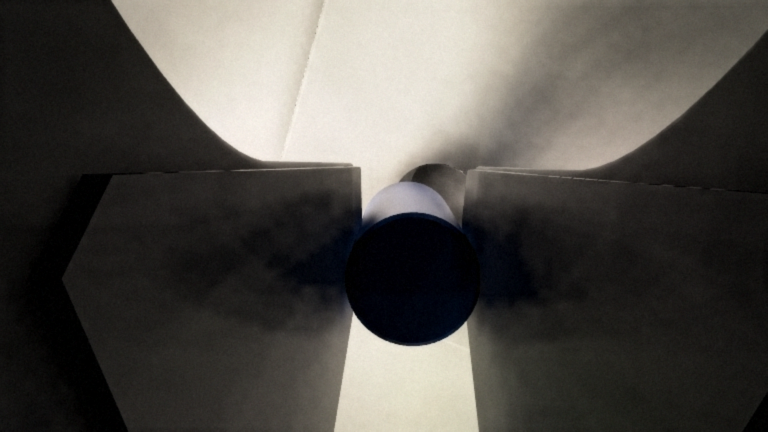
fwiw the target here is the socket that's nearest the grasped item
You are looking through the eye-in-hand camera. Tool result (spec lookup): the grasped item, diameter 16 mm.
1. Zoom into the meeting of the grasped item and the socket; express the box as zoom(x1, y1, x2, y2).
zoom(100, 22, 510, 432)
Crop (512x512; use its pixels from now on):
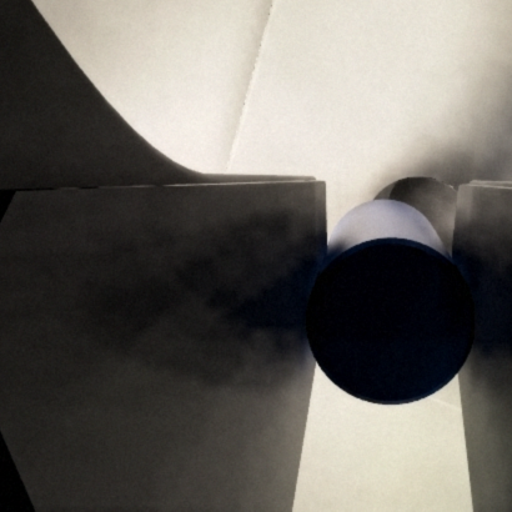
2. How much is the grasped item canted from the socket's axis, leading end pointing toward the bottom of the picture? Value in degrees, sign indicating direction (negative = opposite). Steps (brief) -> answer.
Leading end at (383, 255)
30 mm back along its center line: (387, 289)
If it were straight, that would be at (320, 316)
The difference has a component of 28.6 px toward the top of the picture
At about 8.48 px/mm, that's 28.6 / 8.48 = 3.4 mm
Its rear end leans asin(3.4 / 30) = 7° that way, so its leading end points toward the bottom of the picture
Final answer: 7
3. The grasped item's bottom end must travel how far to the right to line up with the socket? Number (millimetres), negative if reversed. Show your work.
Leading end at (383, 255), socket at (420, 234)
Gap along the axis ≈ 4.4 mm
Pushed straight in, it lands at (391, 248)
Its miss has a component of 29.0 px to the left
Scale that way ≈ 6.74 px/mm
Offset = 29.0 / 6.74 = 4.3 mm
Final answer: 4.3
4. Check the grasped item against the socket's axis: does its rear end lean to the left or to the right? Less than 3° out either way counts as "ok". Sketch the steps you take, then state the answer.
Leading end at (383, 255)
30 mm back along its center line: (387, 289)
If it were straight, that would be at (320, 316)
The difference has a component of 64.3 px to the right
At about 8.53 px/mm, that's 64.3 / 8.53 = 7.5 mm
Its rear end leans asin(7.5 / 30) = 14° that way, so its leading end points to the left
Final answer: right
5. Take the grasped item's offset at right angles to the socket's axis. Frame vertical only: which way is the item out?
Toward the bottom
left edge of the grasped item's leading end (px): (327, 253)
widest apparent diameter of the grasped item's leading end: 113 px
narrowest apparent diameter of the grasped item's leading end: 111 px
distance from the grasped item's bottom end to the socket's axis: 4.9 mm
